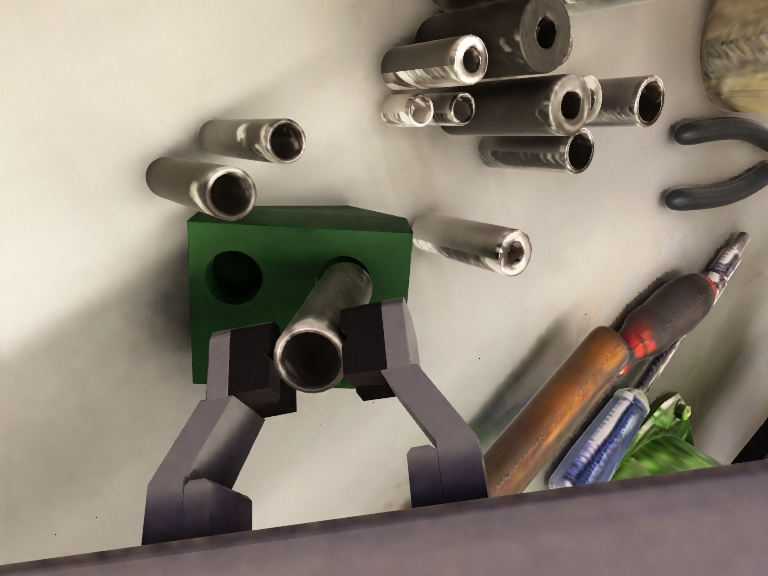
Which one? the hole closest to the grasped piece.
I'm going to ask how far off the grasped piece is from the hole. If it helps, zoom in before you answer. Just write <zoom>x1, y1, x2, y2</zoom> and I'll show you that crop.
<zoom>280, 200, 480, 400</zoom>
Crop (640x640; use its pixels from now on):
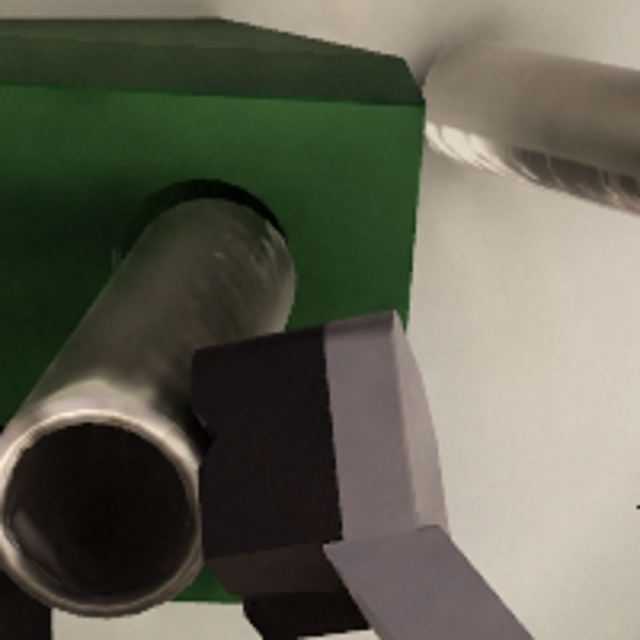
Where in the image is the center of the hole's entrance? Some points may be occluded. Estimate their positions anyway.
[201, 265]
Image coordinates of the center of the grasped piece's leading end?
[213, 277]
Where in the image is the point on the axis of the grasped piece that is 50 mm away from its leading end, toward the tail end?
[128, 449]
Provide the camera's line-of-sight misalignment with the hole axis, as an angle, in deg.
17°
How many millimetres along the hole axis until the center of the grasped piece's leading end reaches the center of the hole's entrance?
10.2 mm
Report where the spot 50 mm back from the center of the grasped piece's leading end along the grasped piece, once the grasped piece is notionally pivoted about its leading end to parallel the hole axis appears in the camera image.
[215, 479]
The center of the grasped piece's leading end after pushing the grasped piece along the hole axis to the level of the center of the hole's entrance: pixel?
[213, 248]
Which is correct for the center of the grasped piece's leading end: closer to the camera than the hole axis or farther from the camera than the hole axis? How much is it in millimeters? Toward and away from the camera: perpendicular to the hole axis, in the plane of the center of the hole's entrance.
closer, 1.9 mm
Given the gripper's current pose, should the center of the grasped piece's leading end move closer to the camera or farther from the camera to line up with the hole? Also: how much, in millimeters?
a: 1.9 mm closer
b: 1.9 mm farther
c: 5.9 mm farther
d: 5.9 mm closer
b
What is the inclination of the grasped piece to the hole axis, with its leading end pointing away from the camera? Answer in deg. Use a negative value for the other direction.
3
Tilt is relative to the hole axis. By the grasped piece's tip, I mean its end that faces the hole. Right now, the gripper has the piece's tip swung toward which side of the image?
Right
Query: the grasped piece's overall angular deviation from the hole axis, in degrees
8°
